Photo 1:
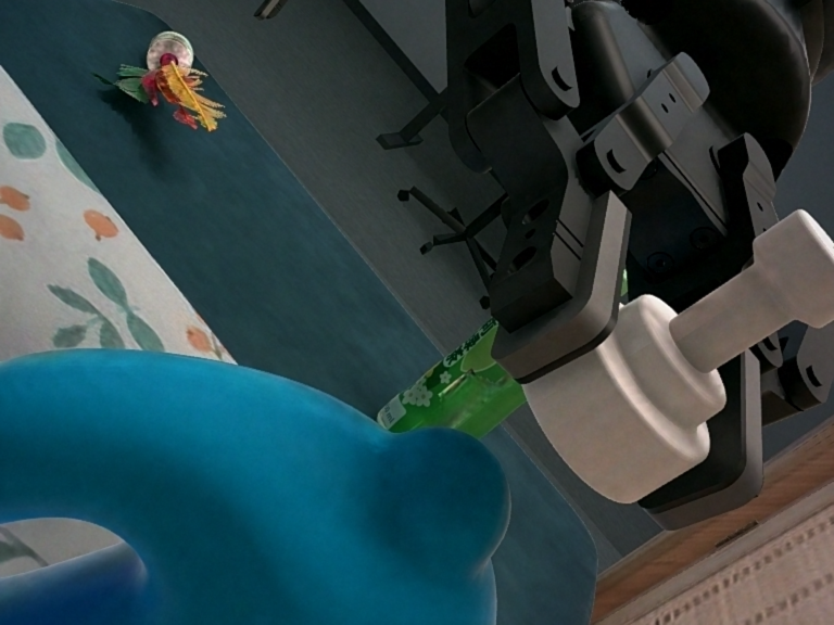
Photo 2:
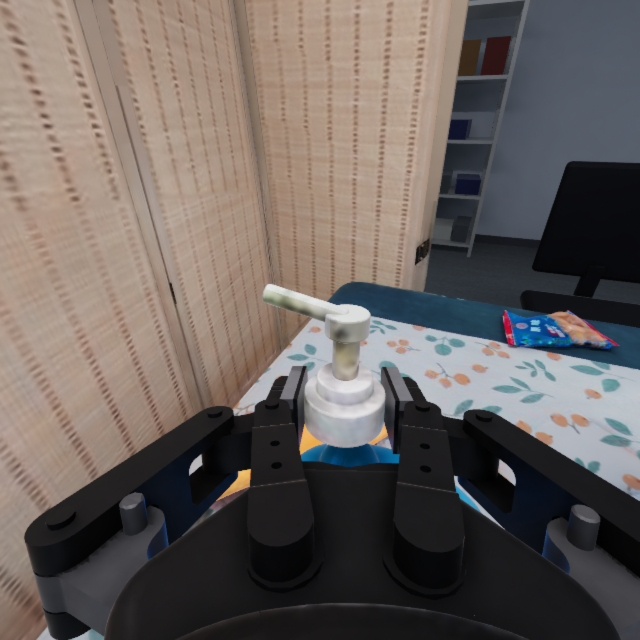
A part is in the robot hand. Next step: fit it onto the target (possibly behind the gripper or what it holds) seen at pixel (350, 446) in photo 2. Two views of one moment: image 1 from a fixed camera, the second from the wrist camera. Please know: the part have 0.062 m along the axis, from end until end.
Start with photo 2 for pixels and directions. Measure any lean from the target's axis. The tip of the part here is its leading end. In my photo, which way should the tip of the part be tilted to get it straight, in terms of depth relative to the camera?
Away from the camera
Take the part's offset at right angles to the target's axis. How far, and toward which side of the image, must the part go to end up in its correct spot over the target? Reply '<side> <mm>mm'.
right 3.9mm
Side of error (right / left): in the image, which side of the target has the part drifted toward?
Left
